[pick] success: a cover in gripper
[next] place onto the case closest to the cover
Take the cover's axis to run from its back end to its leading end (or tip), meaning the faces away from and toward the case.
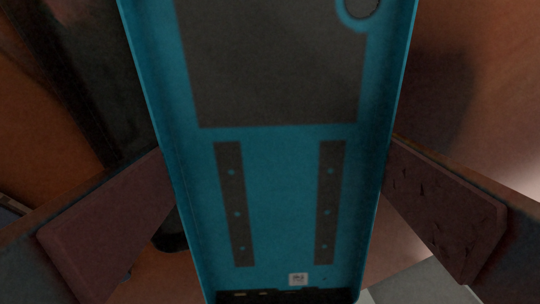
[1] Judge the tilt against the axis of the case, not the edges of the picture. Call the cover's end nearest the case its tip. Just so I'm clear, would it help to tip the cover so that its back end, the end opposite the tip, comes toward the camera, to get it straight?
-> No

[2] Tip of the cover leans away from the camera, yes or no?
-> Yes

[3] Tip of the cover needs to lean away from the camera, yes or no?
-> No

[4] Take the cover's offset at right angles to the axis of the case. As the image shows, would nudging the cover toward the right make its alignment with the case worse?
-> Yes

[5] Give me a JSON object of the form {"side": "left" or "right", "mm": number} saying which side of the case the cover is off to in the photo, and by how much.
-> {"side": "right", "mm": 31.7}

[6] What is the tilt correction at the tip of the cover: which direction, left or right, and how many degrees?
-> Left, 13.4°

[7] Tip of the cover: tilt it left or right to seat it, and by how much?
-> Left by 13.4°

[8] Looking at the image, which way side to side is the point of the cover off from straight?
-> Right
